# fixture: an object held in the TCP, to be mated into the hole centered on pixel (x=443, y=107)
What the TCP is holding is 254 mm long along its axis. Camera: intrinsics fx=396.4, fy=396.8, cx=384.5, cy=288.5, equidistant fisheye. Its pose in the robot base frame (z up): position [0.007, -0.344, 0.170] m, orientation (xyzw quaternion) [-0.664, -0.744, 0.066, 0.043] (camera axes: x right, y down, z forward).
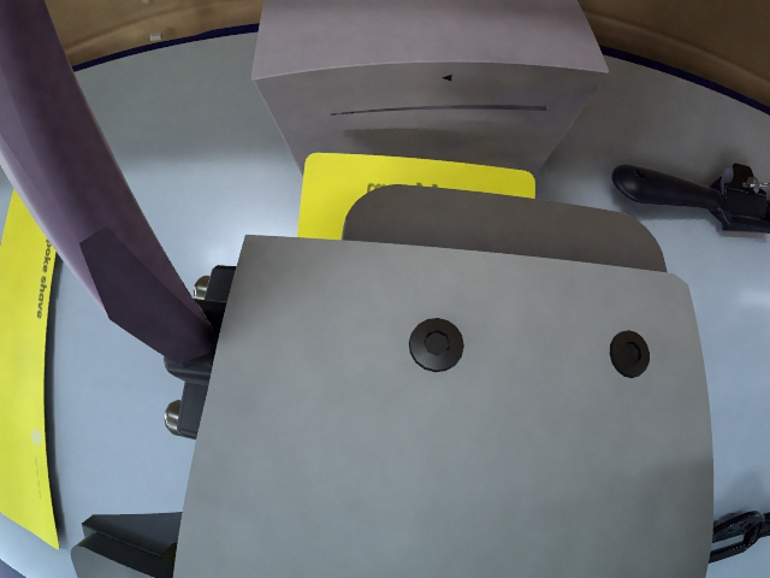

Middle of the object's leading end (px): (422, 159)
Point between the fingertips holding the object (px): (389, 526)
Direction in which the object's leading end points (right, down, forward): [0.08, -1.00, -0.02]
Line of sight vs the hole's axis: 56°
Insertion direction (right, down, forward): [-0.06, -0.99, 0.16]
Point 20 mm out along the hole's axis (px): (450, 158)
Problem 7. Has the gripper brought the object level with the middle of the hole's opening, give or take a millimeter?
No
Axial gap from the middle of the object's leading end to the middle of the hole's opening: 20 mm
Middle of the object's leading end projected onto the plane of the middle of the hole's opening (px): (416, 108)
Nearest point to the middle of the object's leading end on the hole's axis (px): (450, 157)
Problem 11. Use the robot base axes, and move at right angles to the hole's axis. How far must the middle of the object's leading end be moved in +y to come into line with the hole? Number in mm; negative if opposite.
9
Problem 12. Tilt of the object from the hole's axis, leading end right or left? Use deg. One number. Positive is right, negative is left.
10
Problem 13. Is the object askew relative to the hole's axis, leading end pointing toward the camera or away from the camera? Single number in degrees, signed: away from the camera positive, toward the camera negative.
-9
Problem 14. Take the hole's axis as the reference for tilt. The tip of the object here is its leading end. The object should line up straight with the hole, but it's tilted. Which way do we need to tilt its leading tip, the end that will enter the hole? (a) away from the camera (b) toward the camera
a
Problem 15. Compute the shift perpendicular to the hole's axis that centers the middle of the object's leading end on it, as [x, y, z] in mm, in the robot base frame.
[-1.6, 9.0, 0.2]
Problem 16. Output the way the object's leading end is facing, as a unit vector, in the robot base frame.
[-0.98, -0.03, 0.17]
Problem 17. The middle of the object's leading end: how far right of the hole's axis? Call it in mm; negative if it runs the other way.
-9
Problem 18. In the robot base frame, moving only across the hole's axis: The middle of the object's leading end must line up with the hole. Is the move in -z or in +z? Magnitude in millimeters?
0 mm
